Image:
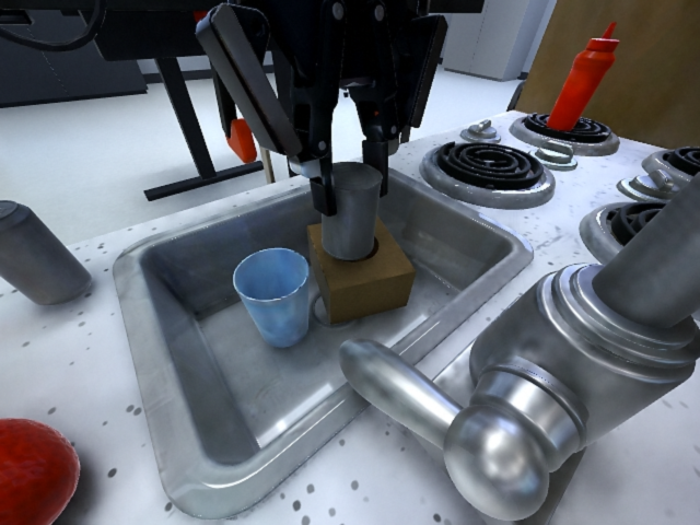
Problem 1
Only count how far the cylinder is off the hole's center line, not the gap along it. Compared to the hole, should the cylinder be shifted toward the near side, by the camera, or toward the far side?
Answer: Toward the far side, 5.8 mm.
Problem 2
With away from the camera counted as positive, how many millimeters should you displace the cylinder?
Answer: 5.8 mm
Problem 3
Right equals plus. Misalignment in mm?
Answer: -4.1 mm
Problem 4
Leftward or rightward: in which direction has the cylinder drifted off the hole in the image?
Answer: Leftward
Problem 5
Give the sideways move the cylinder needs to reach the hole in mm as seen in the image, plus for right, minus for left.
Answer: +4.1 mm
